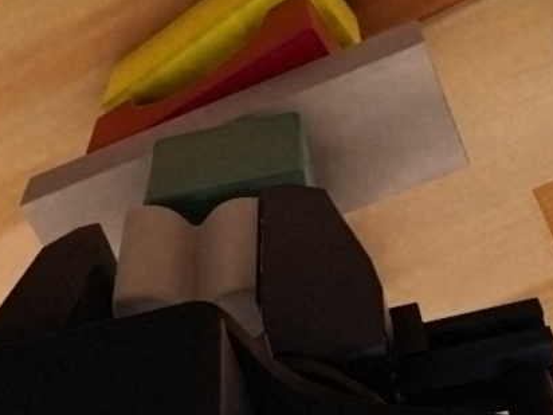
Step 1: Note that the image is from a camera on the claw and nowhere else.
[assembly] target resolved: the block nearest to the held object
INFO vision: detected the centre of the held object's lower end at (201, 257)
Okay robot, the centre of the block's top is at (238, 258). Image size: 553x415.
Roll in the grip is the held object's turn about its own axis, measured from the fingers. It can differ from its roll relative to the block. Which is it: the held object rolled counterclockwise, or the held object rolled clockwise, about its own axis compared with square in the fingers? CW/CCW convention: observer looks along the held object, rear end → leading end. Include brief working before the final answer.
Across its leading end, its midline runs from (131, 261) to (271, 252)
Square in the fingers, that would run from (134, 273) to (268, 241)
So it's rolled about 12° clockwise
Answer: clockwise
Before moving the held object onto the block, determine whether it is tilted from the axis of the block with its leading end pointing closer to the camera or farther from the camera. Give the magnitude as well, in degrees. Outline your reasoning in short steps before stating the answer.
Leading end at (201, 257)
10 mm back along its center line: (200, 292)
If it were straight, that would be at (198, 288)
The difference has a component of 4.8 px farther from the camera
At about 5.09 px/mm, that's 4.8 / 5.09 = 0.9 mm
Its rear end leans asin(0.9 / 10) = 5° that way, so its leading end points closer to the camera
Answer: closer, 5°
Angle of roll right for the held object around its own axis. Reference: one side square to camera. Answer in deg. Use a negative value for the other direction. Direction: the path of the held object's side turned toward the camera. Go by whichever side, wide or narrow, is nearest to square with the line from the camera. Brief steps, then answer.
Across its leading end, its midline runs from (131, 261) to (271, 252)
Square to the camera, that would run from (131, 255) to (271, 259)
So it's rolled about 6° left
Answer: -6
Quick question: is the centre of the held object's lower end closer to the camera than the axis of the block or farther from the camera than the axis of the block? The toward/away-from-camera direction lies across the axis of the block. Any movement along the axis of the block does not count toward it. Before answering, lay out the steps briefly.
Leading end at (201, 257), block at (238, 258)
Gap along the axis ≈ 4.9 mm
Pushed straight on, it lands at (202, 243)
Its miss has a component of 13.8 px closer to the camera
Scale that way ≈ 4.82 px/mm
Offset = 13.8 / 4.82 = 2.9 mm
Answer: closer
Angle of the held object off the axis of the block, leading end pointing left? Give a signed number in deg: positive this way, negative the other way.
1
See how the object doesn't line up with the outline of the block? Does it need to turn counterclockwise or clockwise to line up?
counterclockwise
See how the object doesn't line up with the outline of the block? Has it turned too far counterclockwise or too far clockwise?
clockwise
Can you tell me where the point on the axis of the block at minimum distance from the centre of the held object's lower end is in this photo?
(237, 273)
